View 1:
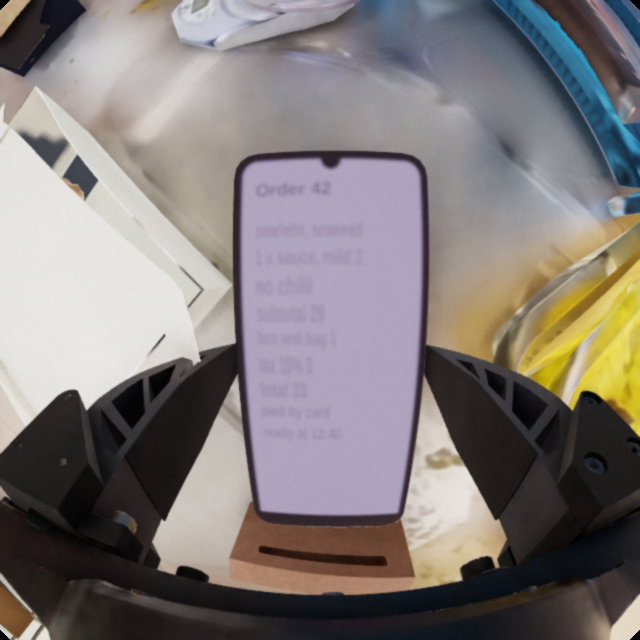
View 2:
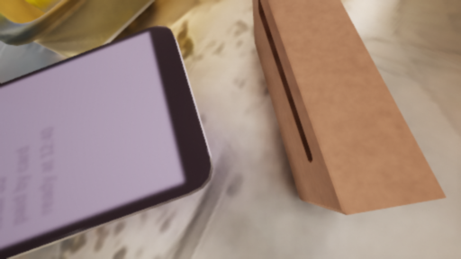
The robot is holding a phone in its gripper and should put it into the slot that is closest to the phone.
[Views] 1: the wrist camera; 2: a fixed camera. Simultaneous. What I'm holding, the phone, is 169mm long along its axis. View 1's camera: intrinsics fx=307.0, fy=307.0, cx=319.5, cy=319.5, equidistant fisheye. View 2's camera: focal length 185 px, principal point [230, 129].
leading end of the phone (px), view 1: [328, 524]
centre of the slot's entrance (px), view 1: [323, 557]
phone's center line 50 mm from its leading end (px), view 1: [329, 445]
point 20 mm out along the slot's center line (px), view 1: [329, 536]
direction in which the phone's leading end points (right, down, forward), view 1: [0.00, 0.99, 0.15]
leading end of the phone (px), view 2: [191, 90]
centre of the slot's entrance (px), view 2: [279, 69]
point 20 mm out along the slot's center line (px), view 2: [231, 82]
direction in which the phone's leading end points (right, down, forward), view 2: [0.94, -0.34, -0.02]
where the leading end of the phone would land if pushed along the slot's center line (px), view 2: [283, 66]
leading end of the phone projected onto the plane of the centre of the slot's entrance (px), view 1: [318, 563]

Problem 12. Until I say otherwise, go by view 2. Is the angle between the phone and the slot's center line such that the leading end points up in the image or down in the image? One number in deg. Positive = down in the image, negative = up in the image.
-6

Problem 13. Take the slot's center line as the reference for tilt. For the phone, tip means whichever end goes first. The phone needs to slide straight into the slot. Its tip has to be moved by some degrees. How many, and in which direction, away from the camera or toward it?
6 degrees, toward the camera.

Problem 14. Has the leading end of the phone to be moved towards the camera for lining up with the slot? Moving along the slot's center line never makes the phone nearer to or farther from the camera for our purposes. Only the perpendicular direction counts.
no

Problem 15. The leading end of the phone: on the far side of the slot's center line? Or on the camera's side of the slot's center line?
camera's side

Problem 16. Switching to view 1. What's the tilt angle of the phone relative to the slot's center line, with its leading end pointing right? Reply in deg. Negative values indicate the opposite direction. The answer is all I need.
8

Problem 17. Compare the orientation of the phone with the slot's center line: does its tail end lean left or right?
left
